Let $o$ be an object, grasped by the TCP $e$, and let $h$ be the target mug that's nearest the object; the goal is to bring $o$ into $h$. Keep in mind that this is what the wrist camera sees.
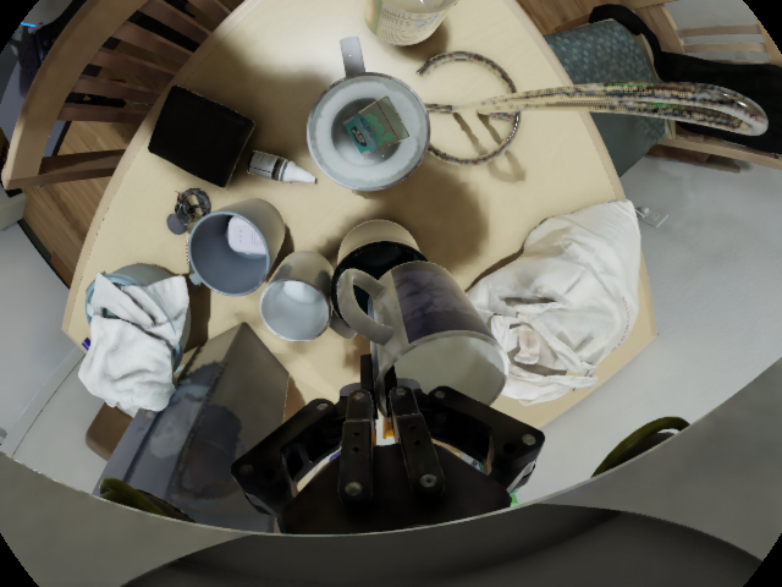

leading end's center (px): [415, 305]
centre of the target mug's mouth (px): [384, 293]
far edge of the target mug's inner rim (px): [394, 332]
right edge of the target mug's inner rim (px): [432, 282]
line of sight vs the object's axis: 32.0°
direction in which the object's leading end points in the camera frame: [-0.11, -0.47, 0.88]
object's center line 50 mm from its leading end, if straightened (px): [426, 343]
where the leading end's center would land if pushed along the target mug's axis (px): [406, 276]
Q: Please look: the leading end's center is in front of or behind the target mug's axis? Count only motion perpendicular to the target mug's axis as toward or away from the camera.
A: in front
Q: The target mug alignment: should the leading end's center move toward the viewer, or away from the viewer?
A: away
